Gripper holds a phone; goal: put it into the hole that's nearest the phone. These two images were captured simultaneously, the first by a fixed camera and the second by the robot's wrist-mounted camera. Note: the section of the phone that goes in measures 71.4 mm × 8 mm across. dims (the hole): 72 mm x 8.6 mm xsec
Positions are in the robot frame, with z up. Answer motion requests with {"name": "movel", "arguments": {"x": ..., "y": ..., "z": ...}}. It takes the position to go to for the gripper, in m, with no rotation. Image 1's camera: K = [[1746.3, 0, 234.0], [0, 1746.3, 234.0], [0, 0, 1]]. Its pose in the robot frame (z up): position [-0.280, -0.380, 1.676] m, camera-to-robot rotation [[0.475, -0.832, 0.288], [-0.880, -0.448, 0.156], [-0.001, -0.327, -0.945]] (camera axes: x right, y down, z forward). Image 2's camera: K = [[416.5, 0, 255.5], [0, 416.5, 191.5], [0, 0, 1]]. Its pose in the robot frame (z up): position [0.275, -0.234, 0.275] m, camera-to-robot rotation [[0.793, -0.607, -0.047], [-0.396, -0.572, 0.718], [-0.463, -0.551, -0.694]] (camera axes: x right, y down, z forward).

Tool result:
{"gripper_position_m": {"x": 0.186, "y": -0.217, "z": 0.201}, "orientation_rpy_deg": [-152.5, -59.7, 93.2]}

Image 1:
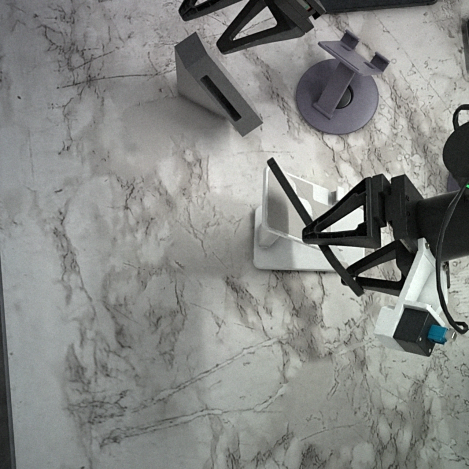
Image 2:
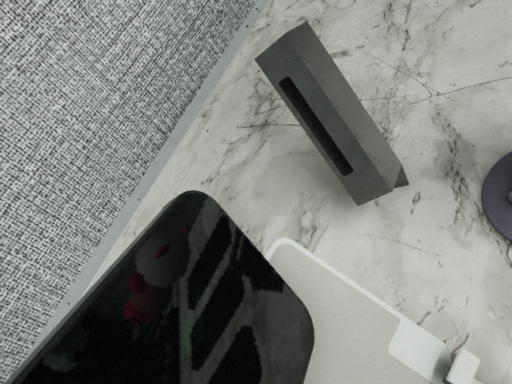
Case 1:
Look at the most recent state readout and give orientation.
[-152.5, -59.7, 93.2]

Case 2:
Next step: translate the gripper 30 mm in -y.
{"name": "movel", "arguments": {"x": 0.186, "y": -0.247, "z": 0.201}}
